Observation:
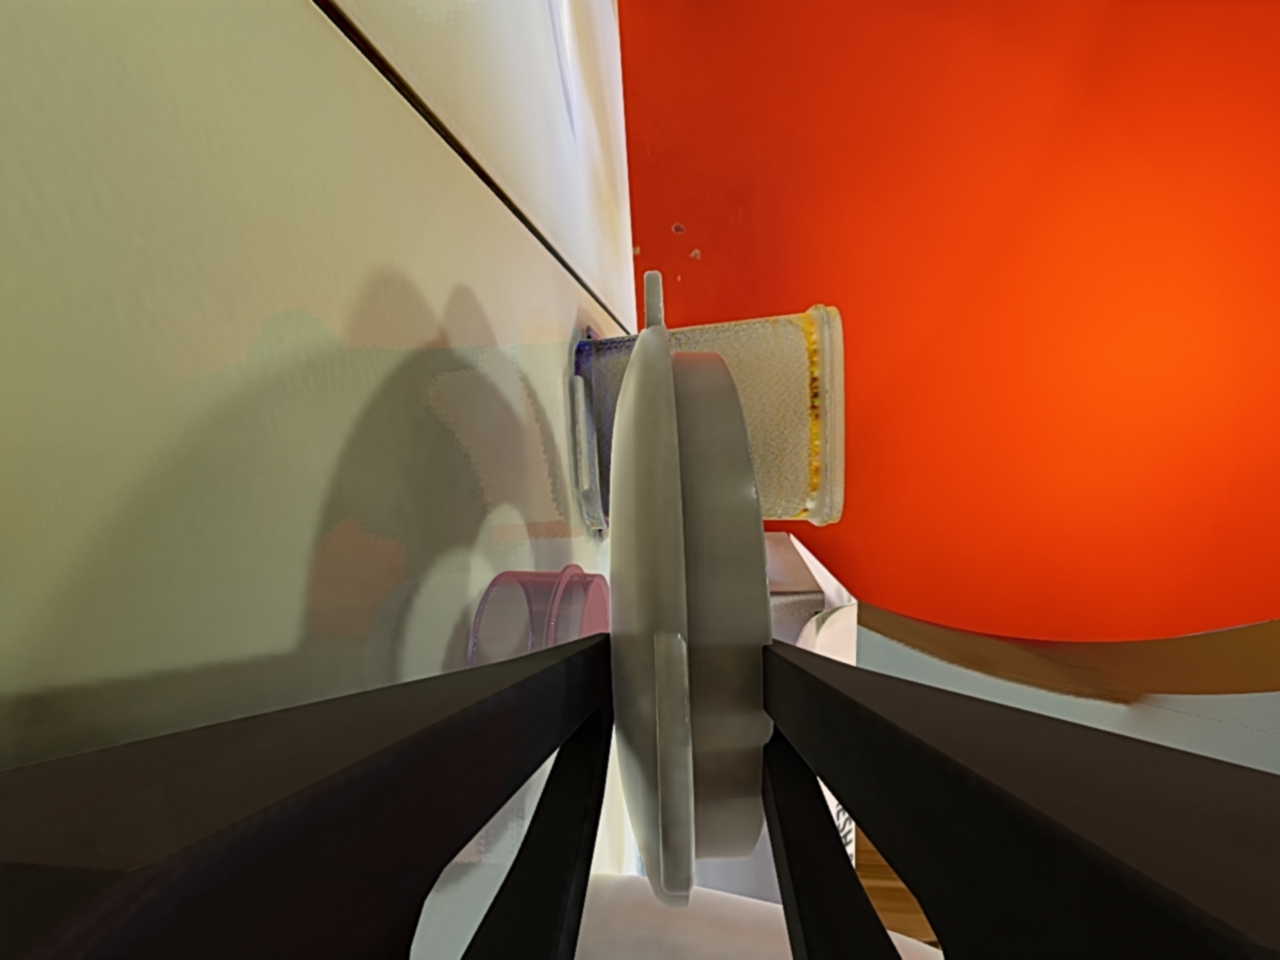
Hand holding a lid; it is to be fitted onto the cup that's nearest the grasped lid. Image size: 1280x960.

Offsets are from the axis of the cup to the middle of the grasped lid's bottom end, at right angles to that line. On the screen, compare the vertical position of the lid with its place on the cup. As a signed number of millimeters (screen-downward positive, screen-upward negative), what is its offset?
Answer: -18 mm
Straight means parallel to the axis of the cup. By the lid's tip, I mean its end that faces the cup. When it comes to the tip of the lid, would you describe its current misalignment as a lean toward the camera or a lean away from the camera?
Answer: Toward
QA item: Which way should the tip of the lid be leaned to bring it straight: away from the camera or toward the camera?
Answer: The tip should be leaned 7° away from the camera.
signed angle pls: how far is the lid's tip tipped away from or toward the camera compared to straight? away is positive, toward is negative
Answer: -7°
